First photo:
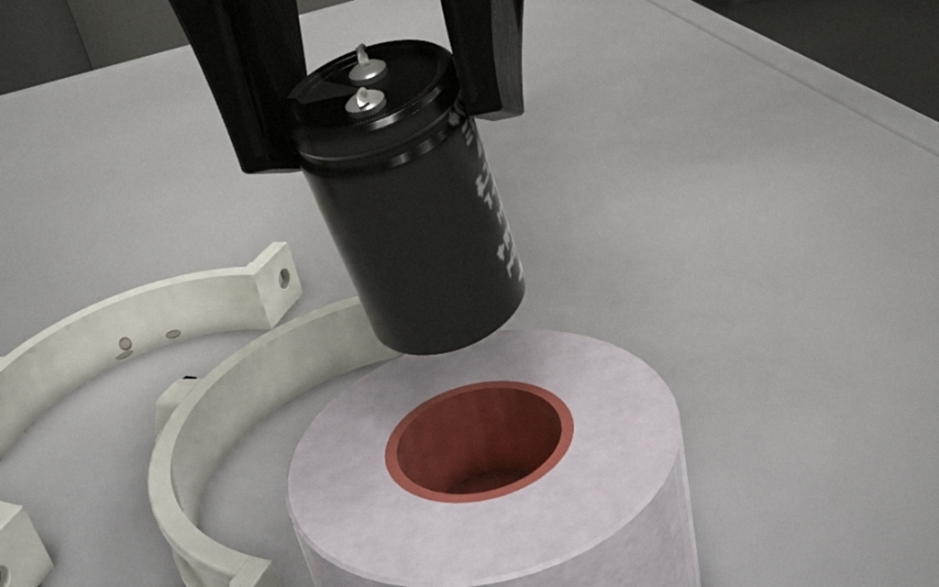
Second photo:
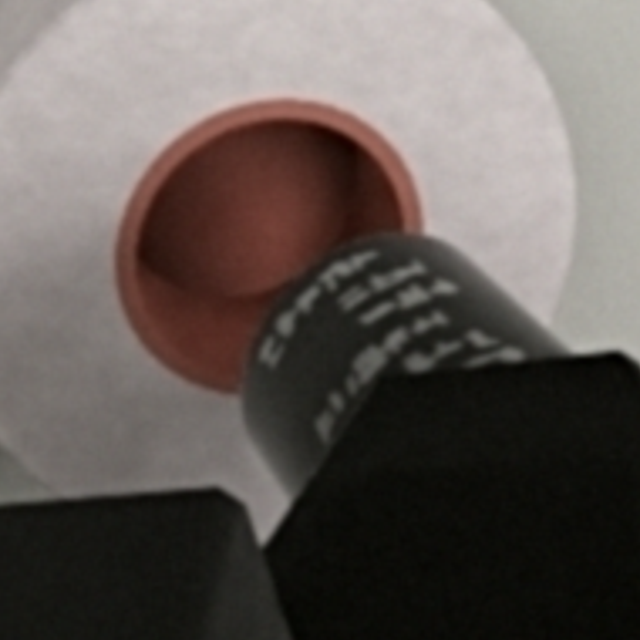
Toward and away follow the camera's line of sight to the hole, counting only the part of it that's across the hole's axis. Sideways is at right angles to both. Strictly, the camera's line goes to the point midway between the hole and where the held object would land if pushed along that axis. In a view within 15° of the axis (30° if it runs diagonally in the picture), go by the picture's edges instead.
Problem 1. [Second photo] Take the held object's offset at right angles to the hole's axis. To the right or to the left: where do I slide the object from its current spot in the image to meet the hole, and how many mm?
To the left, 3.7 mm

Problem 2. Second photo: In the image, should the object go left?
Yes

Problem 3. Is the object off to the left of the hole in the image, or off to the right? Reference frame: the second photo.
It's off to the right.

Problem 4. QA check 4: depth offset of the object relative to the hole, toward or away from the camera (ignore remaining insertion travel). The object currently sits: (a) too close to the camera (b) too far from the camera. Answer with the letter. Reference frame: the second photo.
a

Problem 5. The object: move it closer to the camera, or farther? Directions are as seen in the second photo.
Farther

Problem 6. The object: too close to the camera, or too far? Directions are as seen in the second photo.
Too close

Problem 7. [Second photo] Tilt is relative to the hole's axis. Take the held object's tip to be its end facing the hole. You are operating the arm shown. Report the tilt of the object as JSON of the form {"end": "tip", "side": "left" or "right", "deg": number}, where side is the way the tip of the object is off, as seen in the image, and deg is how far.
{"end": "tip", "side": "left", "deg": 7}

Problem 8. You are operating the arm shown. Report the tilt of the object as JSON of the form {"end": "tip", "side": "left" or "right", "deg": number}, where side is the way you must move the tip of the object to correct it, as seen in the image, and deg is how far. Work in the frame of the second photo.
{"end": "tip", "side": "right", "deg": 7}

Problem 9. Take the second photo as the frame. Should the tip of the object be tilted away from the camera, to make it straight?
Yes

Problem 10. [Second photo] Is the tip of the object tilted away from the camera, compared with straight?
No

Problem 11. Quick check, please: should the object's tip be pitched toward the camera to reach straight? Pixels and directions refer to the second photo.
No
